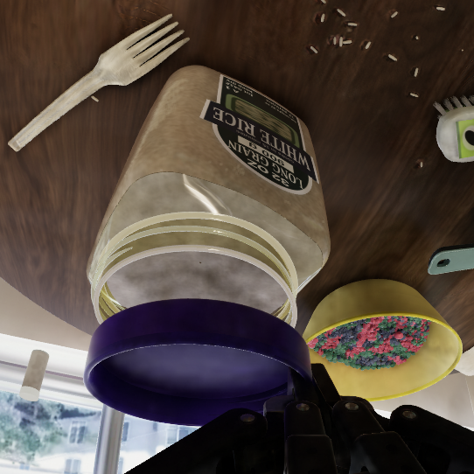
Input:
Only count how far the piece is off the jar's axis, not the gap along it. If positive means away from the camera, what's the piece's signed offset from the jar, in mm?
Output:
+7.6 mm
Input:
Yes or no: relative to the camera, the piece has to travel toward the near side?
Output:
Yes
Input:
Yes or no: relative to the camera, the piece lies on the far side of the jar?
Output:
Yes
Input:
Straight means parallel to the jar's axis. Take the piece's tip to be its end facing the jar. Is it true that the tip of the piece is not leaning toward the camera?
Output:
No
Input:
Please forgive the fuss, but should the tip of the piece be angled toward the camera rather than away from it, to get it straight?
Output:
No
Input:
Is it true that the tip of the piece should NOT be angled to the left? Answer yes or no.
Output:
yes
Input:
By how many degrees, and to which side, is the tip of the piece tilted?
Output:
2° to the left
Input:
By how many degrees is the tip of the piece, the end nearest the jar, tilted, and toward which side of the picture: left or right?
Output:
2° to the left
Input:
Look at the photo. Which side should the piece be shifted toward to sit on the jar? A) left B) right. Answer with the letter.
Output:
A
